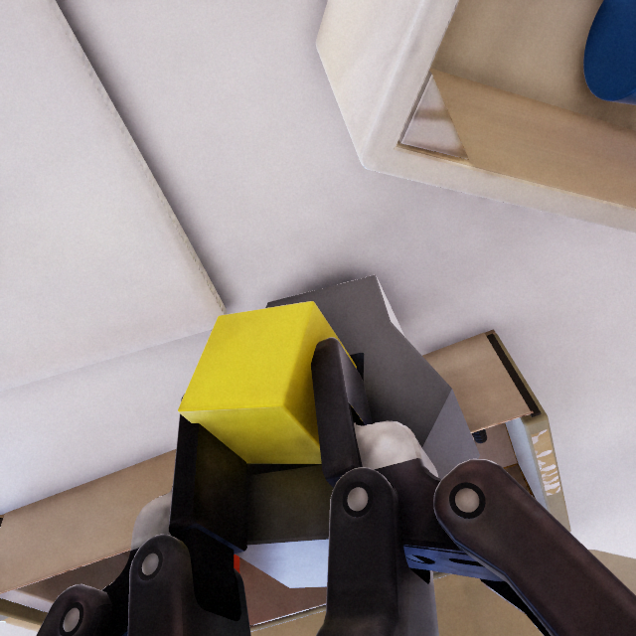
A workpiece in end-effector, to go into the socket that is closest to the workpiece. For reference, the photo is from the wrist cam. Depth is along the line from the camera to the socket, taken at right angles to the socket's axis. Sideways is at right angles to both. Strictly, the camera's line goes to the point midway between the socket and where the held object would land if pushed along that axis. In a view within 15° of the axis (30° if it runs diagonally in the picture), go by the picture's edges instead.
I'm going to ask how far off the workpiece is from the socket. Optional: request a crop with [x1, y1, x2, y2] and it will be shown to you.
[180, 310, 410, 540]
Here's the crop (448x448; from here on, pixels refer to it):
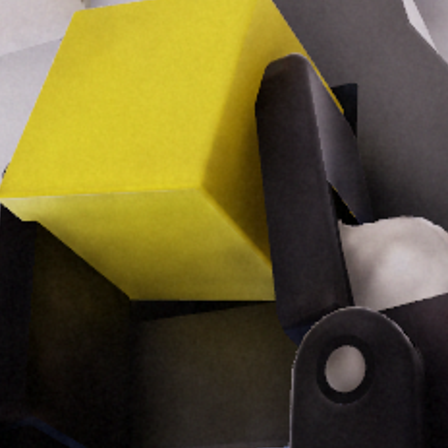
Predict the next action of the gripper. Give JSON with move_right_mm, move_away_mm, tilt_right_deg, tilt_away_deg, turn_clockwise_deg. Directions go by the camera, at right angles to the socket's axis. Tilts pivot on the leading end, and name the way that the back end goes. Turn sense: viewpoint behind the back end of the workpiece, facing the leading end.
{"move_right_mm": 2.1, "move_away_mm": -0.1, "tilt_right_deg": 1, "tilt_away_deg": -1, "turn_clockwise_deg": -9}
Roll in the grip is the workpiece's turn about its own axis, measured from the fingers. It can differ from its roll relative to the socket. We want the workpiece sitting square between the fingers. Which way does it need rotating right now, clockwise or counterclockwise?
It needs rotating counterclockwise, by 21°.
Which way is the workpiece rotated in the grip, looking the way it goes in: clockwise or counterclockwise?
clockwise
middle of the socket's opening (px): (247, 198)
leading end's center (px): (233, 203)
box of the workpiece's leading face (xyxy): [117, 109, 345, 307]
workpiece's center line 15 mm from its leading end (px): (183, 147)
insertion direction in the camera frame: [0.40, 0.62, 0.67]
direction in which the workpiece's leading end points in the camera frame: [0.42, 0.62, 0.66]
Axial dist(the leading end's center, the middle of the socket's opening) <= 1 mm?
yes
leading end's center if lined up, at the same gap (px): (244, 194)
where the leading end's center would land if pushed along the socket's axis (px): (235, 207)
